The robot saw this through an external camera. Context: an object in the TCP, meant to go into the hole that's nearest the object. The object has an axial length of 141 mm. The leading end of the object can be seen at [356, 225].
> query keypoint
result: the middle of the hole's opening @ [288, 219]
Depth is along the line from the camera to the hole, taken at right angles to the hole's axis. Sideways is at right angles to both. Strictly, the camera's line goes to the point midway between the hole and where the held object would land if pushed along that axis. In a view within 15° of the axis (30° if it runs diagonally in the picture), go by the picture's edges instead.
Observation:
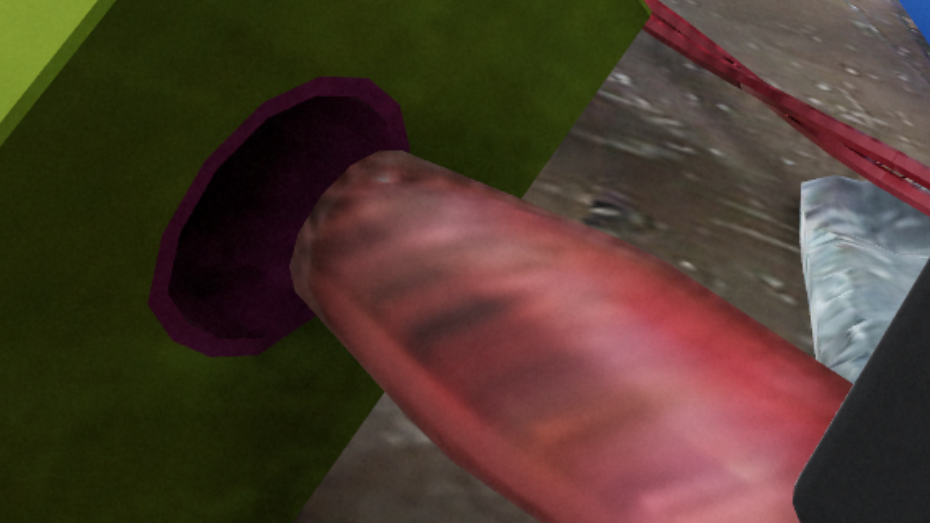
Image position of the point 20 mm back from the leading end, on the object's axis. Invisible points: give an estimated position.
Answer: [550, 354]
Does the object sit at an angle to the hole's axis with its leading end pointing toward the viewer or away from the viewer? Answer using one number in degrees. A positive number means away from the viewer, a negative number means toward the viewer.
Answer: -1
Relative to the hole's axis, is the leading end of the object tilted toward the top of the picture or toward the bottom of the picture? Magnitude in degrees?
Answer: 1° up
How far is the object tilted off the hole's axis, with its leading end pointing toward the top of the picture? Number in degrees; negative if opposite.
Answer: 1
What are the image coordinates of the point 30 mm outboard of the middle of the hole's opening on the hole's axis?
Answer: [581, 405]
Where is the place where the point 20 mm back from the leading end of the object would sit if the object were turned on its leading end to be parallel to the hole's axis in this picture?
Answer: [552, 348]
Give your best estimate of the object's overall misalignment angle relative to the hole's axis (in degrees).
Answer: 2
